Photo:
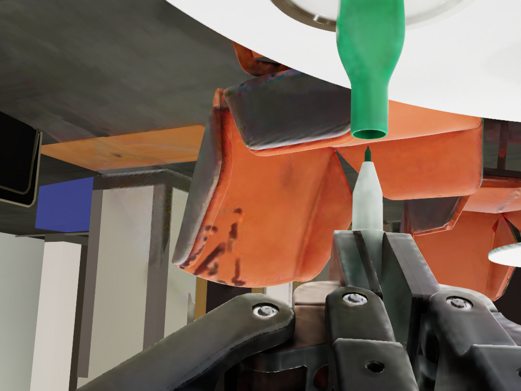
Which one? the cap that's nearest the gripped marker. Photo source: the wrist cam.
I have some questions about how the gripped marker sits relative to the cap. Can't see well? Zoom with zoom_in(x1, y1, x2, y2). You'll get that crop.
zoom_in(300, 100, 460, 260)
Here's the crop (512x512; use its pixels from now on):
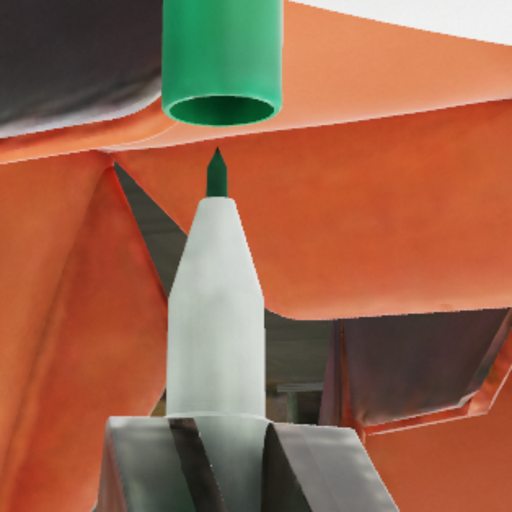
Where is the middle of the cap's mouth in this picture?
(221, 110)
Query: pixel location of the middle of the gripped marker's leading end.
(217, 146)
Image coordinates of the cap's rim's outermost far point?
(221, 125)
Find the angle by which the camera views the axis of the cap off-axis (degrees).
73
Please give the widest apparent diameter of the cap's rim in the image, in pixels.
104
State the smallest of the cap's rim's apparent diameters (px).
30
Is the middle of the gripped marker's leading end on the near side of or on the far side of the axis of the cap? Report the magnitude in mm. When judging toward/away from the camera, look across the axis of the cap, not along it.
2 mm to the near side
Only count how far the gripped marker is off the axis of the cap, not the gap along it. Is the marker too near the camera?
Yes
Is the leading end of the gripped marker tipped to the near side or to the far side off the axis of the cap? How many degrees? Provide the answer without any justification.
1° to the near side
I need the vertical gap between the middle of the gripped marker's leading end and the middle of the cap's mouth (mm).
4
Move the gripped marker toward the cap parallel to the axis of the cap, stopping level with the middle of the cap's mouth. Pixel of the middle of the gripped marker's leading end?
(217, 104)
